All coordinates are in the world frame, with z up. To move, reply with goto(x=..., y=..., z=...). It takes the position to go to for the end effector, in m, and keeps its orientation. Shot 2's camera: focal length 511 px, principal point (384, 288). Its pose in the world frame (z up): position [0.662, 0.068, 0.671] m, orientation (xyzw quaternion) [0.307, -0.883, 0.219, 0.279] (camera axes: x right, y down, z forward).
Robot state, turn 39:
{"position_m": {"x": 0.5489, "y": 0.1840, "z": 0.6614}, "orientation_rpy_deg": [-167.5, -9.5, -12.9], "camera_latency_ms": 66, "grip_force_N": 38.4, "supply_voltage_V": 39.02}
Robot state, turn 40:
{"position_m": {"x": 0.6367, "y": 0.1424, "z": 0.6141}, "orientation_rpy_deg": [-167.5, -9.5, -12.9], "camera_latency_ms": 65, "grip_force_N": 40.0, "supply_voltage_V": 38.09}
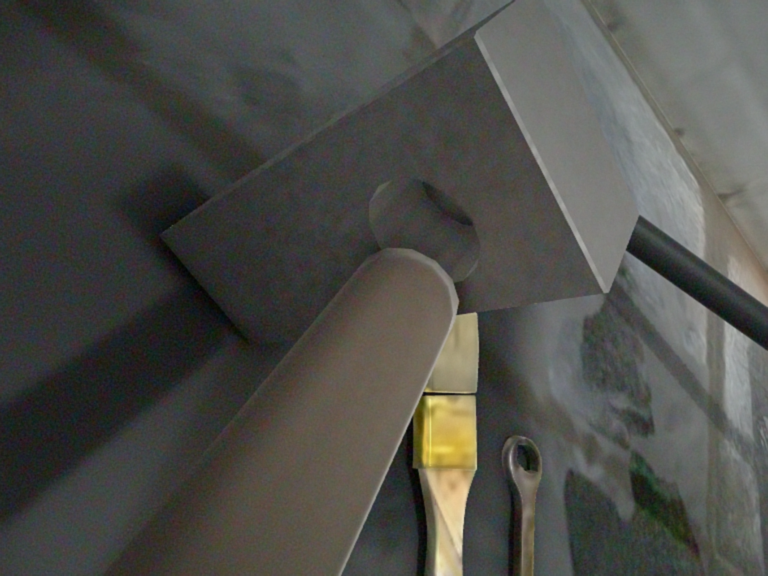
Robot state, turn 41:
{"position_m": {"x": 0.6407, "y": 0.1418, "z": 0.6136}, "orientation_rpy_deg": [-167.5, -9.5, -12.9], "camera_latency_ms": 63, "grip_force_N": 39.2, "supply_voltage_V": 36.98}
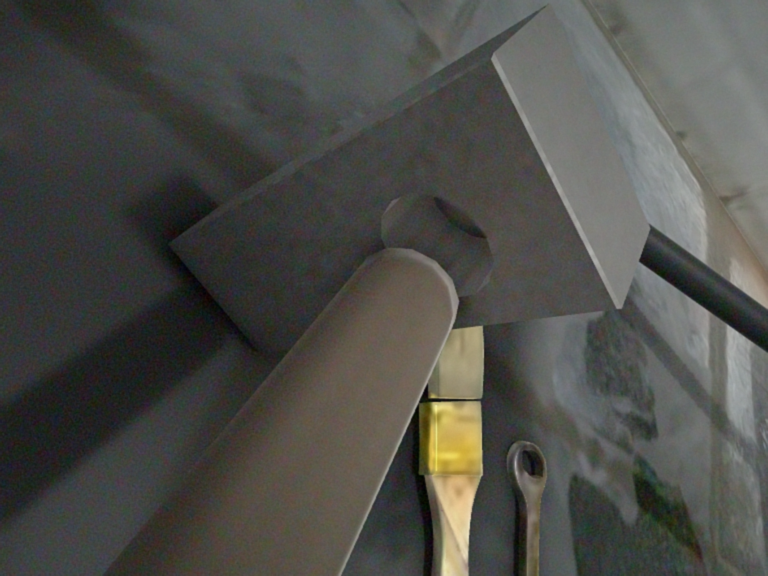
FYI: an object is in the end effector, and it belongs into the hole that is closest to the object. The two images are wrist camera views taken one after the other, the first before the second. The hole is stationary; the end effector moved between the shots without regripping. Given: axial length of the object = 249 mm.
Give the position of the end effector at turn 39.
{"x": 0.5489, "y": 0.1840, "z": 0.6614}
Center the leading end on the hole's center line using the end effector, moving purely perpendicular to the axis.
goto(x=0.6478, y=0.1408, z=0.6270)
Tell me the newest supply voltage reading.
36.98 V
